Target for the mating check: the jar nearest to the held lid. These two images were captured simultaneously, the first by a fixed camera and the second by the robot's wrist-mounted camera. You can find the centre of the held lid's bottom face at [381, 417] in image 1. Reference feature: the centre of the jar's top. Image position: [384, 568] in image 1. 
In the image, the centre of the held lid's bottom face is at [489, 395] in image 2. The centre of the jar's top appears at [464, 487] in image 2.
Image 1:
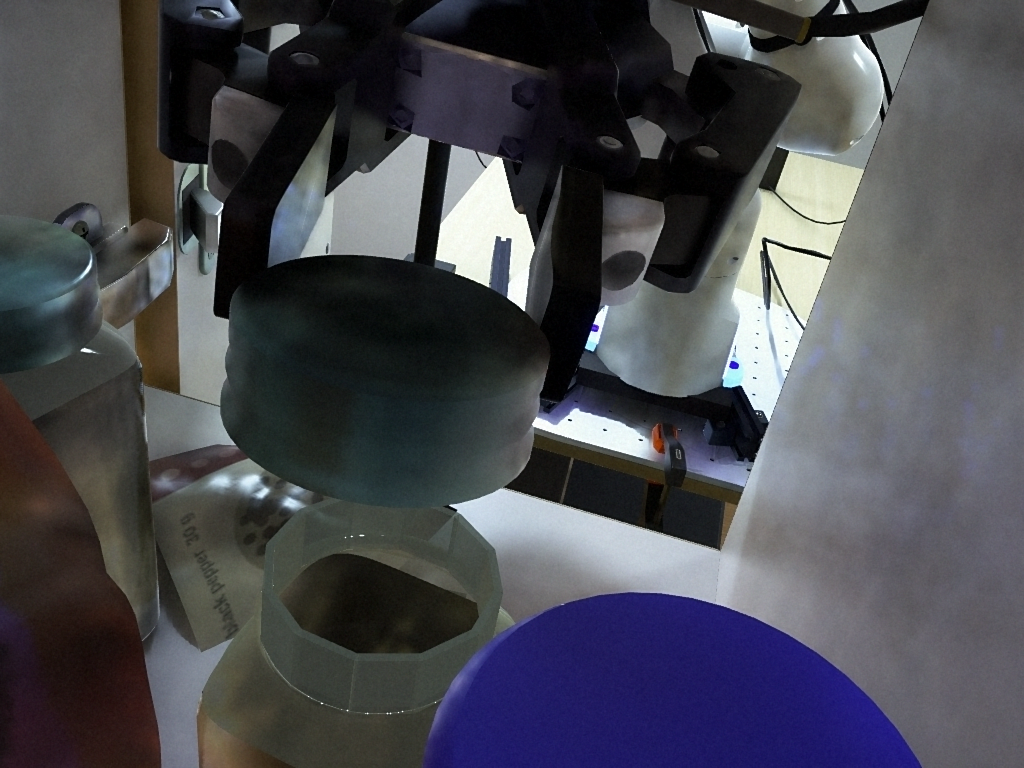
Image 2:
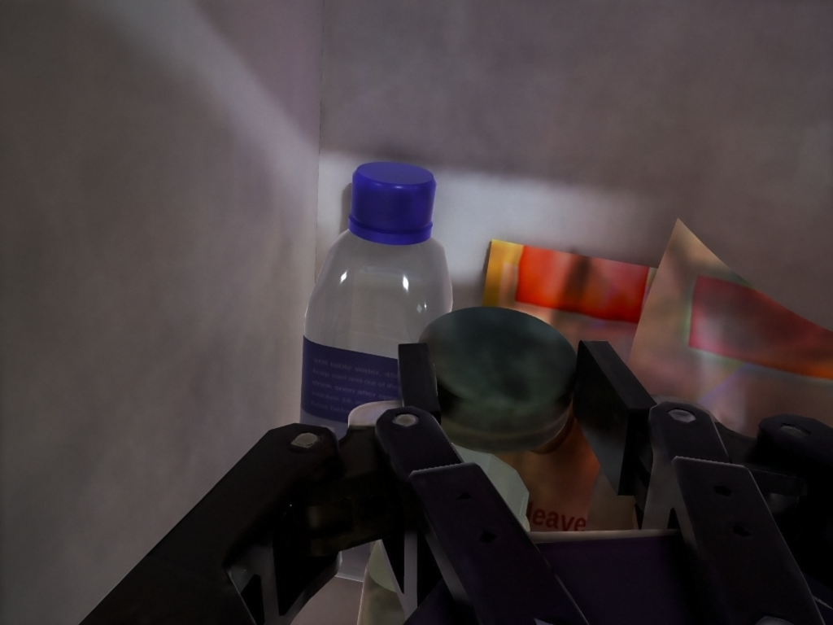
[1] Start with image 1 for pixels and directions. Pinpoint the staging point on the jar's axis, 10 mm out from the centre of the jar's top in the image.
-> [391, 522]

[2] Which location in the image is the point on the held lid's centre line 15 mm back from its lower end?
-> [397, 322]

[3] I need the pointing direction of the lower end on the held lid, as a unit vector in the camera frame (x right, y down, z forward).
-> [-0.20, 0.87, 0.44]

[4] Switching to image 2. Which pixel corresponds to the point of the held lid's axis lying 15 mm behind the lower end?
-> [497, 353]

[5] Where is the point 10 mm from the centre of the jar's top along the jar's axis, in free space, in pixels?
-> [468, 461]

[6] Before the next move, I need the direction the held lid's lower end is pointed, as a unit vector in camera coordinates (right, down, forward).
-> [-0.07, 0.83, 0.56]

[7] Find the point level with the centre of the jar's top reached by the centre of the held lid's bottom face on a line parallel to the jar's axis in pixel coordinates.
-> [473, 481]

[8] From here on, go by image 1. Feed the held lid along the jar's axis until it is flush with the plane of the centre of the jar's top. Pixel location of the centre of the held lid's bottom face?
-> [362, 577]

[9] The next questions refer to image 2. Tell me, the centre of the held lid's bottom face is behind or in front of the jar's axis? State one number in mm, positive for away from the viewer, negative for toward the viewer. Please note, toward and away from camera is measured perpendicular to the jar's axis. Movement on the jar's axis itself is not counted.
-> +3

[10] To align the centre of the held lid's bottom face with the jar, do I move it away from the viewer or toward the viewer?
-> toward

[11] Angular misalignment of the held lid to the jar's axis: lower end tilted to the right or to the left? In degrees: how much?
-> right, 0.4 deg

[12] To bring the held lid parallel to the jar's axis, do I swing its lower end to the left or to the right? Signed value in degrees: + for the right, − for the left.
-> -0.4

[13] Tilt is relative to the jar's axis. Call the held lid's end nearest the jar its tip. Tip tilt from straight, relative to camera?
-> 6.7° away from the camera.

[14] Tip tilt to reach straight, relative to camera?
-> 6.7° toward the camera.
